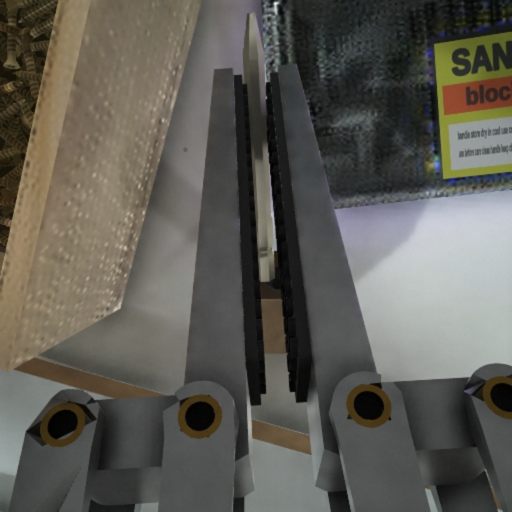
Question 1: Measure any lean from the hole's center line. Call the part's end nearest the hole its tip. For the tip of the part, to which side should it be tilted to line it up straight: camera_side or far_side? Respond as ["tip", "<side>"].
["tip", "far_side"]
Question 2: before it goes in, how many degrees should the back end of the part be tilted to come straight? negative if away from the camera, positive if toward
+14°
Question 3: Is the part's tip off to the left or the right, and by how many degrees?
The right, 6°
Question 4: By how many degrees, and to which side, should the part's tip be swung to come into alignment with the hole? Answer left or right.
6 degrees, left
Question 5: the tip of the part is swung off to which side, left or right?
right
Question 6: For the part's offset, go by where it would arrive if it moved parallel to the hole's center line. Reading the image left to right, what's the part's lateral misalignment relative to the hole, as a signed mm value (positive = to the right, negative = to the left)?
-4.9 mm
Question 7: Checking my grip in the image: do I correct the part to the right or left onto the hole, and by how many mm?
Right, 4.9 mm
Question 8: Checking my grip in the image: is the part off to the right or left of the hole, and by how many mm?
Left, 4.9 mm
